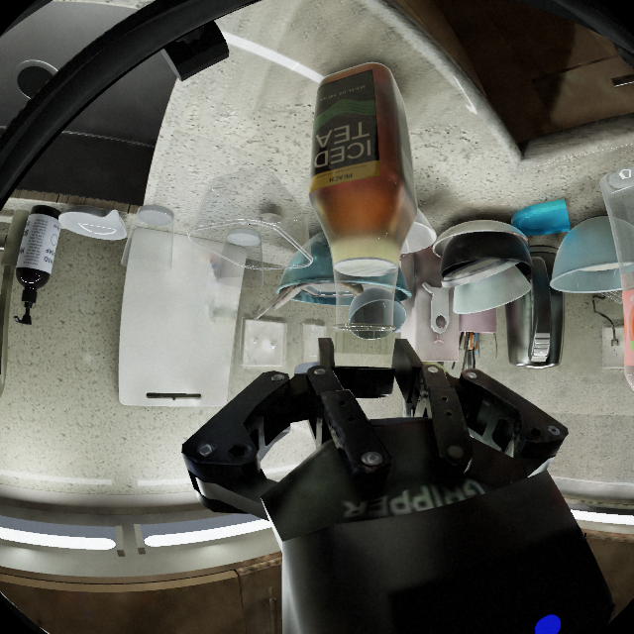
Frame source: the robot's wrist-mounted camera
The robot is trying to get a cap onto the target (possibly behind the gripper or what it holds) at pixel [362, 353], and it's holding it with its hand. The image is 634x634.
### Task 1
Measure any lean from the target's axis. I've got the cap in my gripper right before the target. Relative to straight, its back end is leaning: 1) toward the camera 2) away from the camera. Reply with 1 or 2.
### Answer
1
